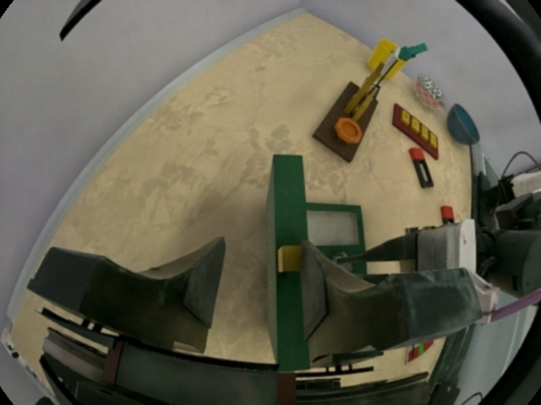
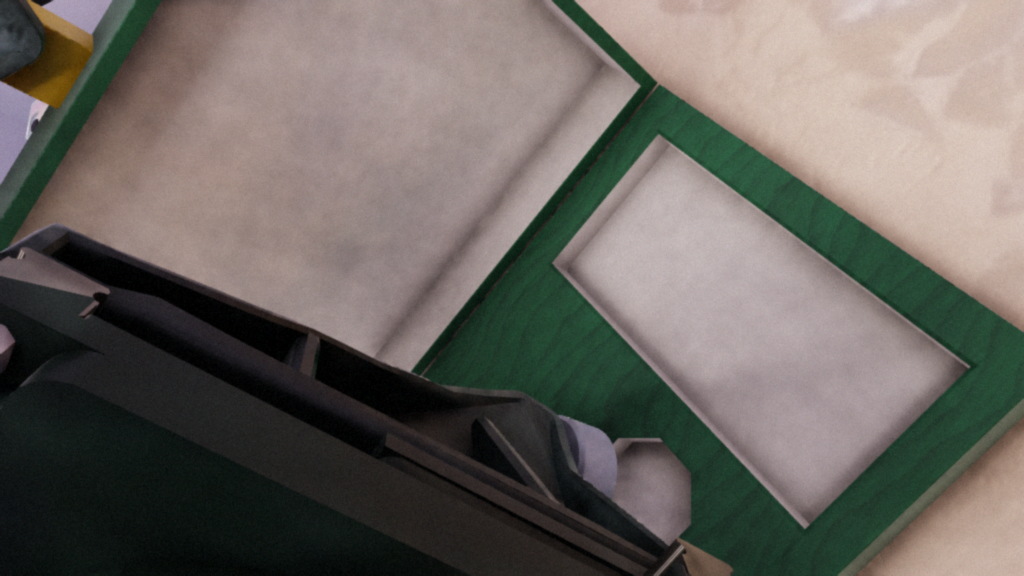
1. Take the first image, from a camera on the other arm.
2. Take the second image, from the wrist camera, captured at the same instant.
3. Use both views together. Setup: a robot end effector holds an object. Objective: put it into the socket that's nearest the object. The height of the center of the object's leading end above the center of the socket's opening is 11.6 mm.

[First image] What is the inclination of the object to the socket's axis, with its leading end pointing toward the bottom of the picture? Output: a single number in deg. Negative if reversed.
-4
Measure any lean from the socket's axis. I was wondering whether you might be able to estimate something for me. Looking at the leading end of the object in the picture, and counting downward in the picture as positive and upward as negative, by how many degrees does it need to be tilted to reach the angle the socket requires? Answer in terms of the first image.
+4°
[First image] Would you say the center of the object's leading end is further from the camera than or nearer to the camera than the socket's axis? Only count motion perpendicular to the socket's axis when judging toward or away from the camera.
Nearer
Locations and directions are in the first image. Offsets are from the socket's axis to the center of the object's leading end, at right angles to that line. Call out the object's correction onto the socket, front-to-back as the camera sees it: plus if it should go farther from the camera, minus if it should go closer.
+8.6 mm
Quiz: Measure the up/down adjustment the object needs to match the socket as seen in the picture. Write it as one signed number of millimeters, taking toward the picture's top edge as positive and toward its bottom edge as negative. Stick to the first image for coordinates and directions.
+3.8 mm
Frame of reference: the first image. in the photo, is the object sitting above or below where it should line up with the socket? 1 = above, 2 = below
2
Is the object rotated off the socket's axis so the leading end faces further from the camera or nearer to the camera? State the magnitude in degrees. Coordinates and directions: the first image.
Further, 17°
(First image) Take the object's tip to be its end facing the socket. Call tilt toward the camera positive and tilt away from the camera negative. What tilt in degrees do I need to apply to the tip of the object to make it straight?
+17°
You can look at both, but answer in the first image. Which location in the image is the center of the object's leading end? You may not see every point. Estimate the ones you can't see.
(340, 265)
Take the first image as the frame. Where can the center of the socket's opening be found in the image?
(341, 263)
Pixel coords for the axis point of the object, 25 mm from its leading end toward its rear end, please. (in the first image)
(345, 266)
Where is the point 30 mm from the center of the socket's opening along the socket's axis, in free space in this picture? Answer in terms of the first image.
(353, 261)
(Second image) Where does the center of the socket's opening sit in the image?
(635, 495)
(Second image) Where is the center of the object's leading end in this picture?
(581, 478)
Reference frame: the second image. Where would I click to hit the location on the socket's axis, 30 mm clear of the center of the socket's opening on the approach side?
(572, 487)
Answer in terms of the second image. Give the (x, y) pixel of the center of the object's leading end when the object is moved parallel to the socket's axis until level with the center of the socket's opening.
(605, 482)
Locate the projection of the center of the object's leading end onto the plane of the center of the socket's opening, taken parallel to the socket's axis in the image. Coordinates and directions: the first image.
(336, 266)
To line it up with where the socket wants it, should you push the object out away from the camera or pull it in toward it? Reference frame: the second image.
Pull in
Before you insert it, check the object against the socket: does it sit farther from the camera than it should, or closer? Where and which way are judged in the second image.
Farther
